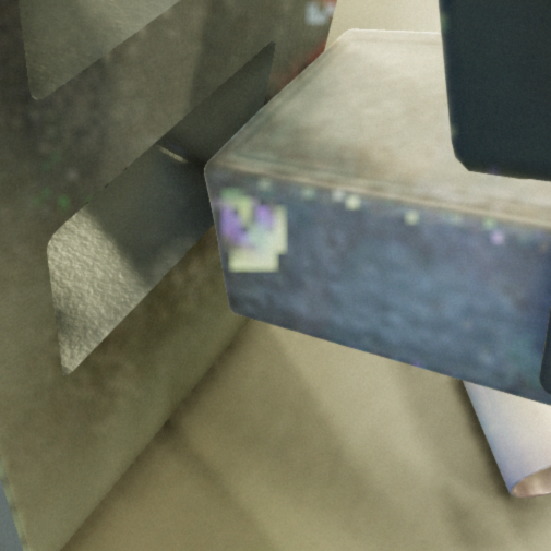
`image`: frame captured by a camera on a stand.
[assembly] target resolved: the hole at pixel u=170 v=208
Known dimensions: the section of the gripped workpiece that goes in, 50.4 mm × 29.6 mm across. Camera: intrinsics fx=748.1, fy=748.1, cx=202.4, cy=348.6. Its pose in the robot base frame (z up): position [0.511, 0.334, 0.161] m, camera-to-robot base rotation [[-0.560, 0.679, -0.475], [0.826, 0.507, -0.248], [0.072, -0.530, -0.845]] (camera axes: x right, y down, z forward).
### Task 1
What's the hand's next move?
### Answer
Tilt the gripped workpiece's back end 15° down in the image and 14° farther from the camera, pivoting on its leading end. Twist it 2° counterclockwise, as seen from its back end. Move the gripped workpiece 15 mm down in the image and 26 mm closer to the camera. Then guide it straight in.
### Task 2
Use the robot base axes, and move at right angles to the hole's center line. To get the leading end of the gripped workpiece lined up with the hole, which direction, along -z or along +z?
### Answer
+z
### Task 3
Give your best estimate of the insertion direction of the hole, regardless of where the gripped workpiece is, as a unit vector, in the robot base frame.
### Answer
[0.00, -1.00, 0.00]
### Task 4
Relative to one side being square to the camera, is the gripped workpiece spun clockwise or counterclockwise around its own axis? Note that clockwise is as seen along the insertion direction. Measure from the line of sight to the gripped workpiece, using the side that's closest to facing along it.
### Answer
counterclockwise
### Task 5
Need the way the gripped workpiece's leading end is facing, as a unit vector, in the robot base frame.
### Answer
[0.04, -0.94, -0.35]
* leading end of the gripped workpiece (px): [286, 166]
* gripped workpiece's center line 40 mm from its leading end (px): [521, 204]
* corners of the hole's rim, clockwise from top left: [45, 239], [277, 34], [247, 189], [62, 382]
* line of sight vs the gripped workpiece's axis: 62°
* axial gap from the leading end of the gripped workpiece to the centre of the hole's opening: 5 mm
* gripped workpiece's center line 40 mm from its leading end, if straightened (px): [495, 276]
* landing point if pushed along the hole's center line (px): [260, 152]
